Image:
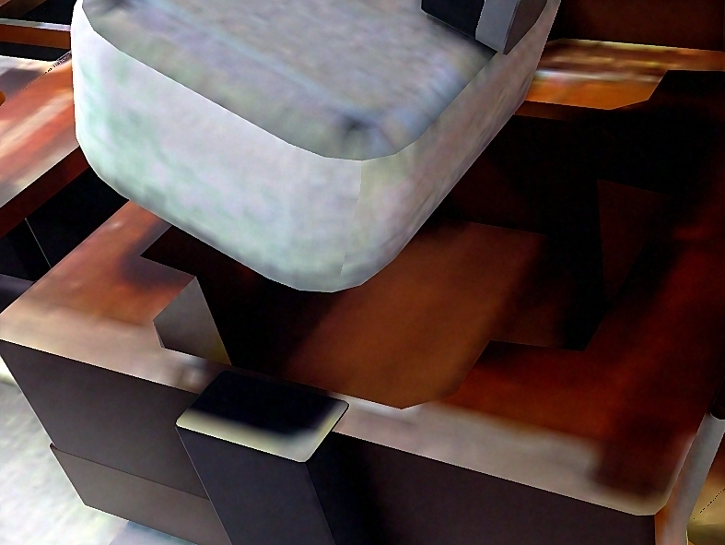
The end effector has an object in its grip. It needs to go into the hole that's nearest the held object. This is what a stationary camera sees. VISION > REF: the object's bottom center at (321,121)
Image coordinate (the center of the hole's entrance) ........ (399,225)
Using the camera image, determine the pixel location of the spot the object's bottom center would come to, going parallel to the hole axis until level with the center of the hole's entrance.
(348,219)
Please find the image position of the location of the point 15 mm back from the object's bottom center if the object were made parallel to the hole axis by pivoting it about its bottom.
(300,43)
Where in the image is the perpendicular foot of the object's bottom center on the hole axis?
(376,125)
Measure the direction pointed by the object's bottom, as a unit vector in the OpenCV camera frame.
[-0.25, 0.60, 0.76]
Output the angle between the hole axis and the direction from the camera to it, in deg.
56°
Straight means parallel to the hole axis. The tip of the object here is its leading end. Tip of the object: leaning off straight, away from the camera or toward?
Away
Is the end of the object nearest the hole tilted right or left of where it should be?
left
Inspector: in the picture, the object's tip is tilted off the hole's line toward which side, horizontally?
Left
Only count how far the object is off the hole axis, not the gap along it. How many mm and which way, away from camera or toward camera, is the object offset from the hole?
6.1 mm away from the camera.
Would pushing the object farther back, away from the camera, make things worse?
Yes
